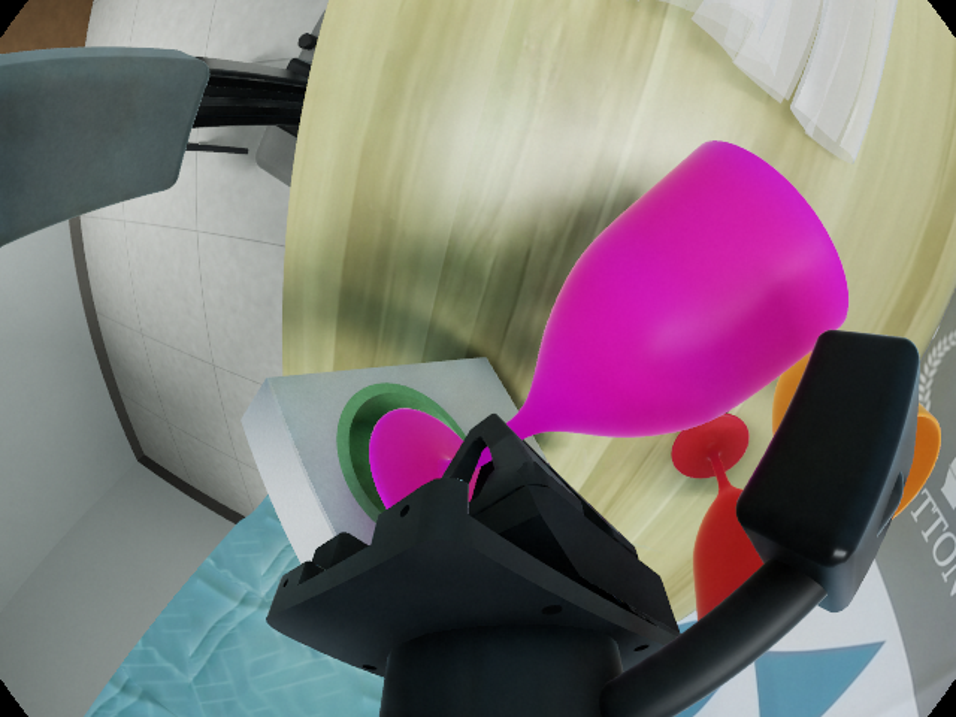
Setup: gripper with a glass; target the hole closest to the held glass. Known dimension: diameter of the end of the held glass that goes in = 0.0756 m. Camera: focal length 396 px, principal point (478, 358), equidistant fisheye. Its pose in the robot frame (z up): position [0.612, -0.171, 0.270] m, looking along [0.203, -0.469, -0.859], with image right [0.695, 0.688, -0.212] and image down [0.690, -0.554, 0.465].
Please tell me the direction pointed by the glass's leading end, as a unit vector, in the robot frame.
[-0.03, -0.99, 0.12]
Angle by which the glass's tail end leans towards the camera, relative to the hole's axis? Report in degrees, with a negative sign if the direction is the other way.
-7
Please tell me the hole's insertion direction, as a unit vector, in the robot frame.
[0.00, -1.00, 0.00]
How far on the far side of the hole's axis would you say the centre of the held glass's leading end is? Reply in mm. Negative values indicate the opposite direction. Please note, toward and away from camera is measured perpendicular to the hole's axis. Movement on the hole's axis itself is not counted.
-15.5
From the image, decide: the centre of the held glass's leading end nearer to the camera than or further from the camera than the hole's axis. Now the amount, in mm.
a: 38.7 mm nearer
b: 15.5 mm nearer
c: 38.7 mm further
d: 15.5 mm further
b
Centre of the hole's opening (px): (418, 460)
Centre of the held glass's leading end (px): (437, 481)
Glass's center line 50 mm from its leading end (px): (524, 424)
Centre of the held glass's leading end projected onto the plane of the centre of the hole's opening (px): (414, 495)
